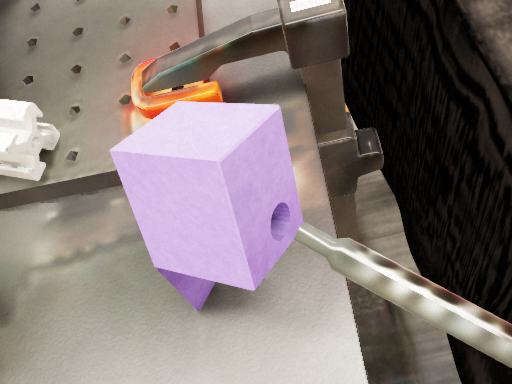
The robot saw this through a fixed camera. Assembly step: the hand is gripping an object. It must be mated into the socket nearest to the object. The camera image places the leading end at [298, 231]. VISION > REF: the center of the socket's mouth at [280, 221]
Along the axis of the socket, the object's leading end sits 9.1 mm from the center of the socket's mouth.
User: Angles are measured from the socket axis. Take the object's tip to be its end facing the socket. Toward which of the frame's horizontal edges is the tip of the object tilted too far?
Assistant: Toward the top edge

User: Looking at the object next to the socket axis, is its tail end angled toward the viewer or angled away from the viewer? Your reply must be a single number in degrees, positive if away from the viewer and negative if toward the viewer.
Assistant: 19.5

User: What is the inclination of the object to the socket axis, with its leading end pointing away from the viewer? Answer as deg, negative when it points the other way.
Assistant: -19.5

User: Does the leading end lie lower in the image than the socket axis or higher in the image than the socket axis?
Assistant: lower

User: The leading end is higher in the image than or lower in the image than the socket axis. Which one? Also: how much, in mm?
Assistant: lower, 1.9 mm

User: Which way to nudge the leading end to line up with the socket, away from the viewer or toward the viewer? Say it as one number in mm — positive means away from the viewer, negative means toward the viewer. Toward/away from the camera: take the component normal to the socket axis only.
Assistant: 5.0

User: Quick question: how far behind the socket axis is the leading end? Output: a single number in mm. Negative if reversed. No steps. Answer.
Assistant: -5.0
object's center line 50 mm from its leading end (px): [467, 322]
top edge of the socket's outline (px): [283, 202]
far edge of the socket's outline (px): [289, 223]
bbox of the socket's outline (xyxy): [270, 202, 290, 241]
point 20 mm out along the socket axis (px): [342, 231]
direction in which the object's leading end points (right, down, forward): [-0.86, -0.46, 0.22]
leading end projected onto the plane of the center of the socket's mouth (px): [271, 226]
